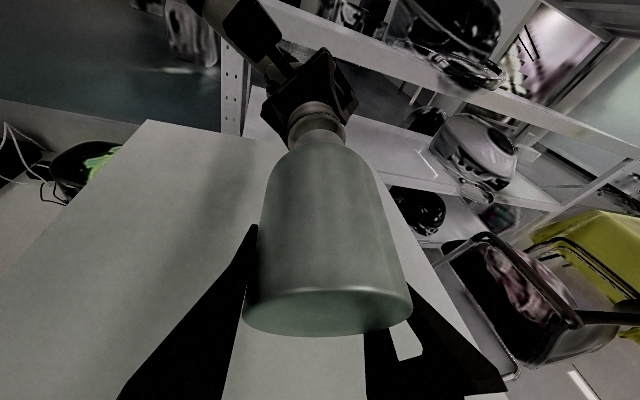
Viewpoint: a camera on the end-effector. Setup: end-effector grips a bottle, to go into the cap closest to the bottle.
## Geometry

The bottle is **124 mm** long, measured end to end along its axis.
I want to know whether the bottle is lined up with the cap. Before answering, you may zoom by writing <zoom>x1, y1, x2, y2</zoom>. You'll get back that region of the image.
<zoom>170, 40, 510, 380</zoom>
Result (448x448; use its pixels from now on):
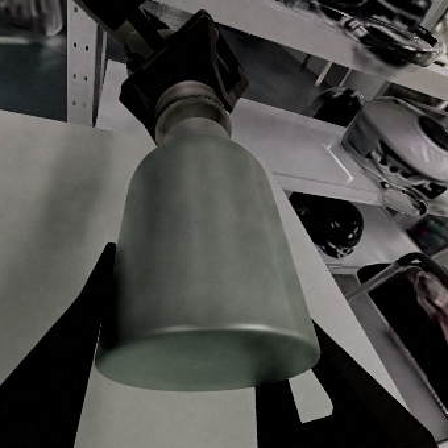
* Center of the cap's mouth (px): (193, 135)
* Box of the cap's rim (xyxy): [158, 100, 228, 164]
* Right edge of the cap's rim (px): (228, 126)
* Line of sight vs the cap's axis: 30°
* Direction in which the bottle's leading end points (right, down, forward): [-0.03, -0.74, 0.68]
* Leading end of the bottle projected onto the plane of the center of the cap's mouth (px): (193, 135)
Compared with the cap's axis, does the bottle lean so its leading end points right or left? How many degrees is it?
Right, 6°
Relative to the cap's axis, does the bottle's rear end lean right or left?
Left
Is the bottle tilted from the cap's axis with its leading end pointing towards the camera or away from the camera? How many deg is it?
Towards, 2°
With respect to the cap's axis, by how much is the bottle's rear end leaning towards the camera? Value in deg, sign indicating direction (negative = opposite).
-2
